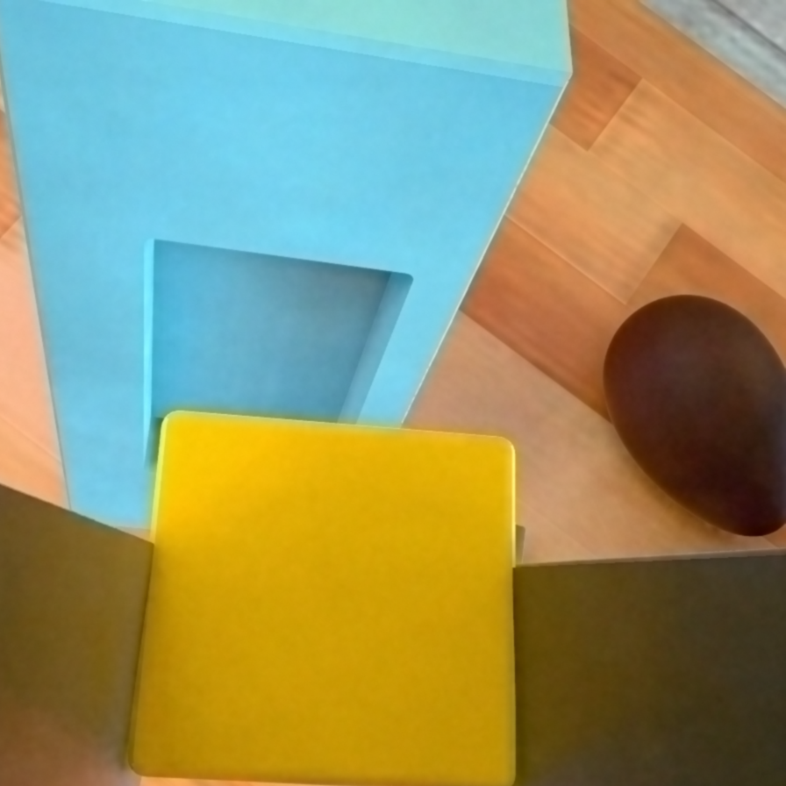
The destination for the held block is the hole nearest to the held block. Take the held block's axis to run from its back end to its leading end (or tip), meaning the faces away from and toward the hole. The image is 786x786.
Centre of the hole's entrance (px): (255, 390)
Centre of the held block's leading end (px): (310, 504)
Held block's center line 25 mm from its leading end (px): (296, 744)
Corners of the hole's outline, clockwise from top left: (144, 237), (415, 274), (329, 490), (143, 471)
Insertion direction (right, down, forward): [0.04, -0.89, 0.45]
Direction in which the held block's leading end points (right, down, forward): [0.05, -0.96, 0.29]
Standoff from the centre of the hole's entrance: 28.0 mm
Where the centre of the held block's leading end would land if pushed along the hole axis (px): (322, 292)
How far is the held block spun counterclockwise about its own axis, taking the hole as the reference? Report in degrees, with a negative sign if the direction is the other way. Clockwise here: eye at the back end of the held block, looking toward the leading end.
+2.7
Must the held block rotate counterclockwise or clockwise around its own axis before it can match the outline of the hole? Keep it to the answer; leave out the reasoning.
Clockwise
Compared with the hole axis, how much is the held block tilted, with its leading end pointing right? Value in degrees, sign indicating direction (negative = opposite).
-0.3
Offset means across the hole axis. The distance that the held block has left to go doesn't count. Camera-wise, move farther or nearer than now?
Farther
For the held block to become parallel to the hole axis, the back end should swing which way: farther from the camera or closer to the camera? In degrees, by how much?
Closer, 10.4°
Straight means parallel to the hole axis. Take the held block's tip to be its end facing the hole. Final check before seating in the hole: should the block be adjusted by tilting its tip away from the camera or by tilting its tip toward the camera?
It should be adjusted by tilting its tip 10.4° away from the camera.
